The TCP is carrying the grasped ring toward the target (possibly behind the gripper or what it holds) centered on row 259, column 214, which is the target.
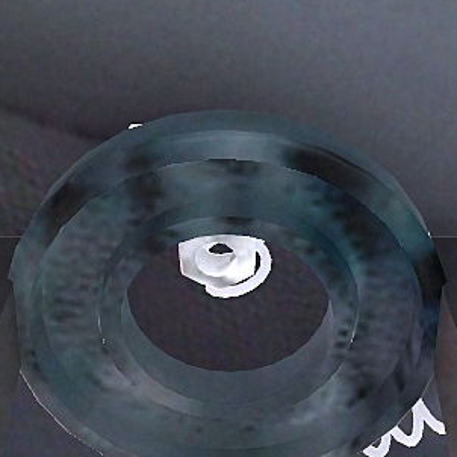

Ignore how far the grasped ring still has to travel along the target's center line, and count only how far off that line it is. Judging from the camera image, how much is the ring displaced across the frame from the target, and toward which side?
2.3 mm toward the right
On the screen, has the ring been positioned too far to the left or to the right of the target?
It has been positioned too far to the right.
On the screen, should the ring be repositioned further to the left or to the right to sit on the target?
It should be repositioned further to the left.
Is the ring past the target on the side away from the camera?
No
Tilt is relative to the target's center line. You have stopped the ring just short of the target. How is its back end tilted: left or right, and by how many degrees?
Right, 4°
